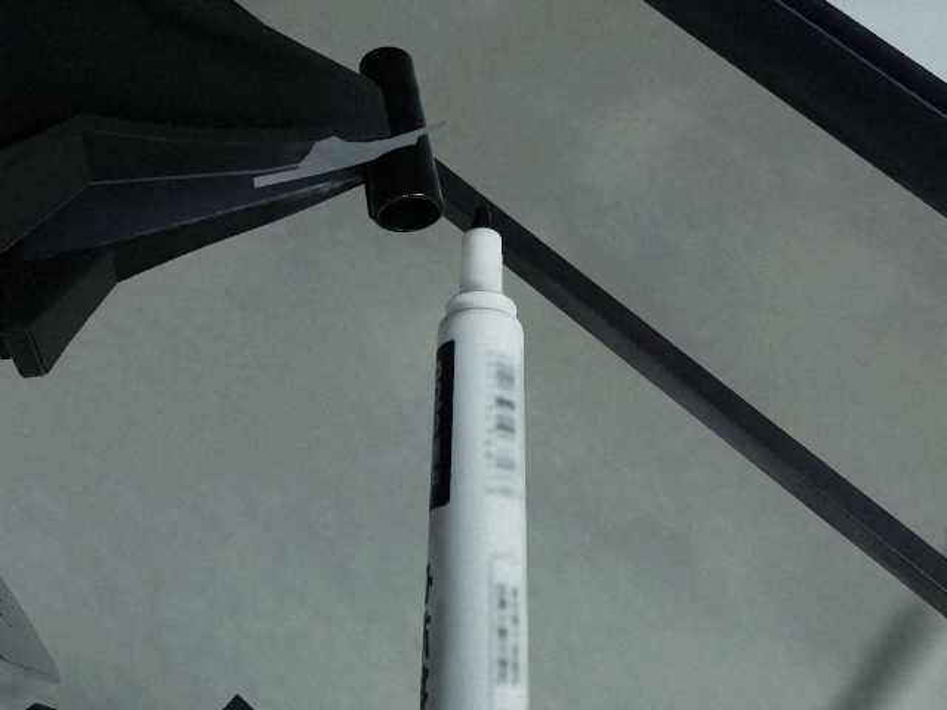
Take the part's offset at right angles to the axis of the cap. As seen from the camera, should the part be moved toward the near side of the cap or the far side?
far

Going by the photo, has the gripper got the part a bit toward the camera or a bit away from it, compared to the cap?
A bit toward the camera, 5.9 mm.

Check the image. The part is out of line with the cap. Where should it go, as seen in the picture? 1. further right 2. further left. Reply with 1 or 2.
2

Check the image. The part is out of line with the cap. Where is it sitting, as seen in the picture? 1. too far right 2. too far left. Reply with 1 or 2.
1

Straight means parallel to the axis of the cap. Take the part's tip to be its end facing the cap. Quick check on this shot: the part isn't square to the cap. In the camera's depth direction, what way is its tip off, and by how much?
Away from the camera, 8°

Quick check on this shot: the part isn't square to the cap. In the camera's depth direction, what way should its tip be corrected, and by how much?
Toward the camera, 8°

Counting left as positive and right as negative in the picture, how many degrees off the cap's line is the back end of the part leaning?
10°

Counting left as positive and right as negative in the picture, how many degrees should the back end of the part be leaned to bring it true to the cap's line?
-10°
